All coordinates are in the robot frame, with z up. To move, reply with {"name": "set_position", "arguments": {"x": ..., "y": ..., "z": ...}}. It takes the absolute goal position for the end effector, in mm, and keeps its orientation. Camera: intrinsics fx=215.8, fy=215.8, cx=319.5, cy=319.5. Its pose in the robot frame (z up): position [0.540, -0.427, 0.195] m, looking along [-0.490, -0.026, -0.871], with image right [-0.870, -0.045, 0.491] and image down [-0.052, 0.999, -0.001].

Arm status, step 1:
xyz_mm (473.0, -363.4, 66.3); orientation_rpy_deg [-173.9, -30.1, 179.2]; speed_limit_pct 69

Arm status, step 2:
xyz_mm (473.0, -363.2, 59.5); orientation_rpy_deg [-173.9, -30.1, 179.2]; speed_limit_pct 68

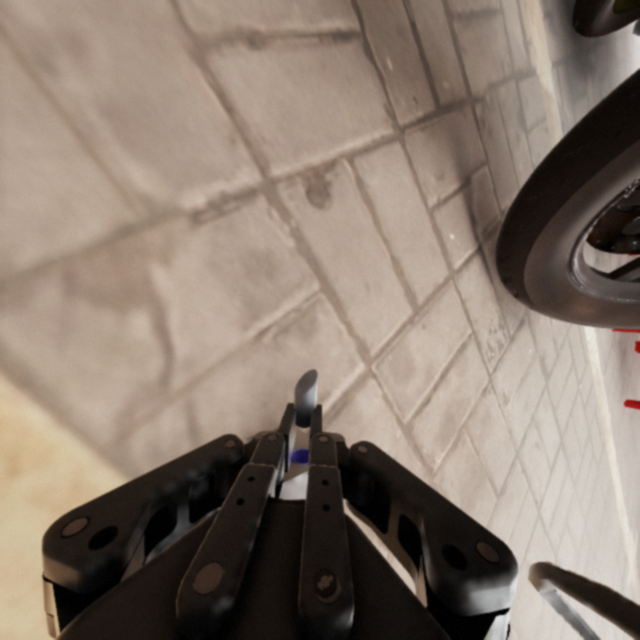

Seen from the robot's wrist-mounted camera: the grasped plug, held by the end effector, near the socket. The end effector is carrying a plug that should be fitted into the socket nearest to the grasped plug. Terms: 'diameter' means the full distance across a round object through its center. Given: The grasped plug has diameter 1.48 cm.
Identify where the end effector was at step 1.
(473.0, -363.4, 66.3)
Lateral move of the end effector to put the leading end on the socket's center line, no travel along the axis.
{"name": "set_position", "arguments": {"x": 471.8, "y": -363.2, "z": 58.3}}
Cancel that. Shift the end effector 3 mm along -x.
{"name": "set_position", "arguments": {"x": 470.0, "y": -363.2, "z": 59.5}}
